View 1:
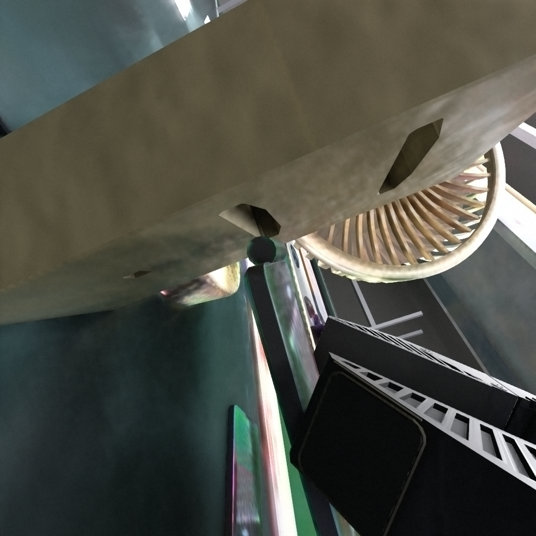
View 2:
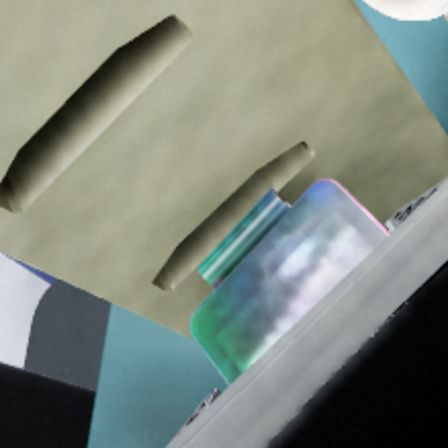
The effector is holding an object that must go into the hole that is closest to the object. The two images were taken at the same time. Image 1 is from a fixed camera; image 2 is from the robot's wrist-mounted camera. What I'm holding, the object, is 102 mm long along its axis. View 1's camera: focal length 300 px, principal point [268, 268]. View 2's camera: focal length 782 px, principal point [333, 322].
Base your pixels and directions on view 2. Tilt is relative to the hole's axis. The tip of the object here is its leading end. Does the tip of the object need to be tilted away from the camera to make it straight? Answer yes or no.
yes
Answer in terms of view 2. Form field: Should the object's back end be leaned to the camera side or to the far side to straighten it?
The back end should be leaned 3° to the camera side.
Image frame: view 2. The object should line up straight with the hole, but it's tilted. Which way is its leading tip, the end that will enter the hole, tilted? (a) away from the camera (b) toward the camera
b
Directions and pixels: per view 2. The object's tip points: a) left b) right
a
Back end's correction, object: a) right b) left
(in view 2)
b
